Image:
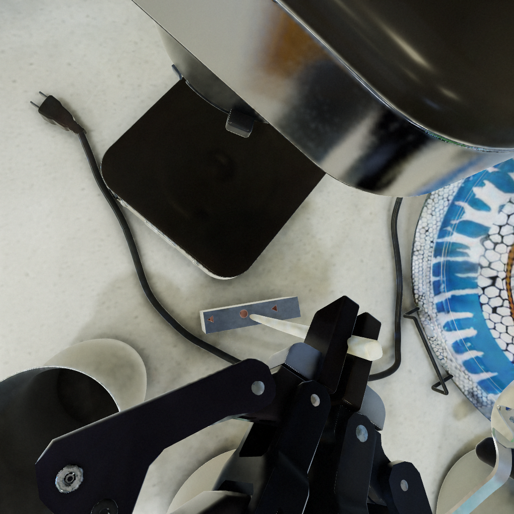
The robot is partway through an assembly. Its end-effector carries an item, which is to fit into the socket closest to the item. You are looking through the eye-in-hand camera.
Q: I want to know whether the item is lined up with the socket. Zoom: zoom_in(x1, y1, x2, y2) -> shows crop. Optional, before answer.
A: zoom_in(180, 270, 280, 370)
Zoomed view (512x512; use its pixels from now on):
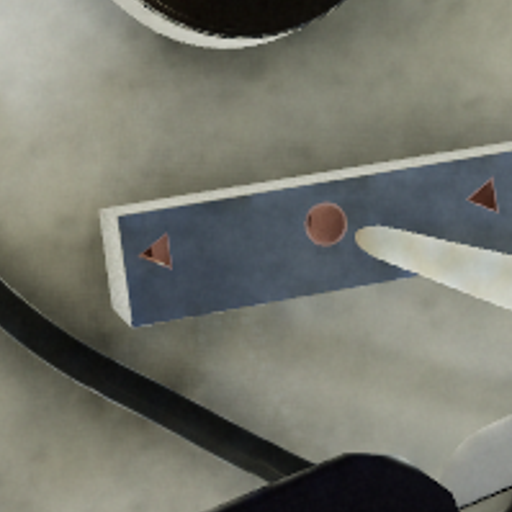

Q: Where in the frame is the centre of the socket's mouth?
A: [326, 224]

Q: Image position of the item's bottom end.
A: [361, 236]

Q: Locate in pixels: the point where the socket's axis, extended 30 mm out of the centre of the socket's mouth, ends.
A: [359, 229]

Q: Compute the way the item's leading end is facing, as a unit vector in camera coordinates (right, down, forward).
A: [-0.19, 0.11, 0.97]

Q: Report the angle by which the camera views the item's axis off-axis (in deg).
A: 11°

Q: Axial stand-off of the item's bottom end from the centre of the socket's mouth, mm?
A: Unclear from nearly end-on: roughly 0 to 24 mm. A look from the side would settle it.

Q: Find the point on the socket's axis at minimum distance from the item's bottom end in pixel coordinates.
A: [329, 224]

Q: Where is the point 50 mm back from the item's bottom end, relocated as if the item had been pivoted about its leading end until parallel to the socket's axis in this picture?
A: [428, 248]

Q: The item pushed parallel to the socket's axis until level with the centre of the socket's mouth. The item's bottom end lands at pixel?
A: [358, 235]

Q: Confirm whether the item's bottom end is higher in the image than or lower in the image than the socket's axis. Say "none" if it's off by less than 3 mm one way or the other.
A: none

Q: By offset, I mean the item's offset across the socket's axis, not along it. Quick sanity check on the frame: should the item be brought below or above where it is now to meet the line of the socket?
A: Above

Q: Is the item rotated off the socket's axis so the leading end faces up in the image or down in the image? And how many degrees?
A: Up, 1°

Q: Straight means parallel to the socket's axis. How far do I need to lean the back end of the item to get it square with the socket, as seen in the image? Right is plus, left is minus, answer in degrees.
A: 2°

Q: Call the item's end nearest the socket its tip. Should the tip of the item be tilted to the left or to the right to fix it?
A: The tip should be tilted to the left.
